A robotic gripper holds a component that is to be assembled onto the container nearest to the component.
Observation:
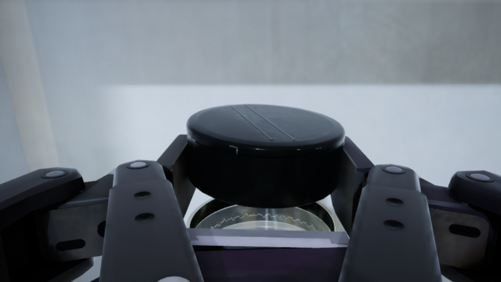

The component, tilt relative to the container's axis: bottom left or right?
Left
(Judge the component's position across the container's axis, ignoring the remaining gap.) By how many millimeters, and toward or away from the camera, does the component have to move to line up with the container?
19.5 mm toward the camera.
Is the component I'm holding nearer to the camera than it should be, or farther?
It's farther than it should be.
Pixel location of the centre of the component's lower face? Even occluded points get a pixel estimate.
(262, 171)
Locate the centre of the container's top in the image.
(261, 221)
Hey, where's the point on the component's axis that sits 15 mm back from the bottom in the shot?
(264, 132)
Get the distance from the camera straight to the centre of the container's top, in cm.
11.5 cm
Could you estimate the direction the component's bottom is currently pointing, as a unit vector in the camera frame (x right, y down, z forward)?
[-0.04, 0.95, 0.32]
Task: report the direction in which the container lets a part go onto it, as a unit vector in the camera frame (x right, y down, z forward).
[0.02, 0.95, 0.32]
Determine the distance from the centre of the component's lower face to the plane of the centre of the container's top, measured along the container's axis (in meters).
0.0089 m
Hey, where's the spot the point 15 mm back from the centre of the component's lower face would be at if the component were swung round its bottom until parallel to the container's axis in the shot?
(261, 132)
